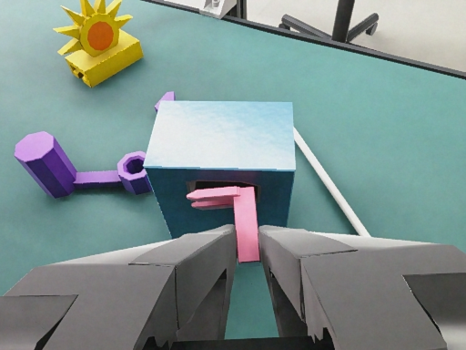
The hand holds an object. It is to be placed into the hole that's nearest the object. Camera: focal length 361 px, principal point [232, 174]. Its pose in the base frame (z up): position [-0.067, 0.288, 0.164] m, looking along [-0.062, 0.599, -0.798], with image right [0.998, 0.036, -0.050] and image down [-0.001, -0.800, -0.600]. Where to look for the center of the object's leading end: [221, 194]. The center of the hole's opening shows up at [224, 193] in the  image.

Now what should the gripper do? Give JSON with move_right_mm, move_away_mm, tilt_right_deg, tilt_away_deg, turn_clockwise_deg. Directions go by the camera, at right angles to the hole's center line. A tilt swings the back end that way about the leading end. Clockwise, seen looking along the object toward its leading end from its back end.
{"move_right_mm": 0.9, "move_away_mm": 5.2, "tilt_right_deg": -8, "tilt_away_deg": -12, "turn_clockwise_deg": 2}
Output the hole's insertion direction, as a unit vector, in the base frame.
[0.03, 1.00, 0.00]
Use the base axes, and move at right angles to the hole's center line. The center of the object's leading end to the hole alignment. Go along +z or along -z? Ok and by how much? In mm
-z, 5.3 mm
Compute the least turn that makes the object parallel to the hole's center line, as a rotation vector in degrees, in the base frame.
[-13, 0, -7]
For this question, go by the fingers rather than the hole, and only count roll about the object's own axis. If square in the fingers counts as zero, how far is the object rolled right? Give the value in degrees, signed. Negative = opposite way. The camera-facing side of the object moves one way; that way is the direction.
-0.2
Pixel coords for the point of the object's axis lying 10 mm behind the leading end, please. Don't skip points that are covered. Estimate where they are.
[222, 219]
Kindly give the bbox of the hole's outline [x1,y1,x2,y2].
[189, 181, 257, 204]
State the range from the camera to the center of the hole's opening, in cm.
14.6 cm
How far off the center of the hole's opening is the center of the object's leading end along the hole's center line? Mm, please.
4.1 mm
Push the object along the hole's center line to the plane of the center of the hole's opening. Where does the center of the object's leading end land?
[222, 185]
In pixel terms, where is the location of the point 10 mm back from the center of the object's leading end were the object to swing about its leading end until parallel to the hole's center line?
[219, 217]
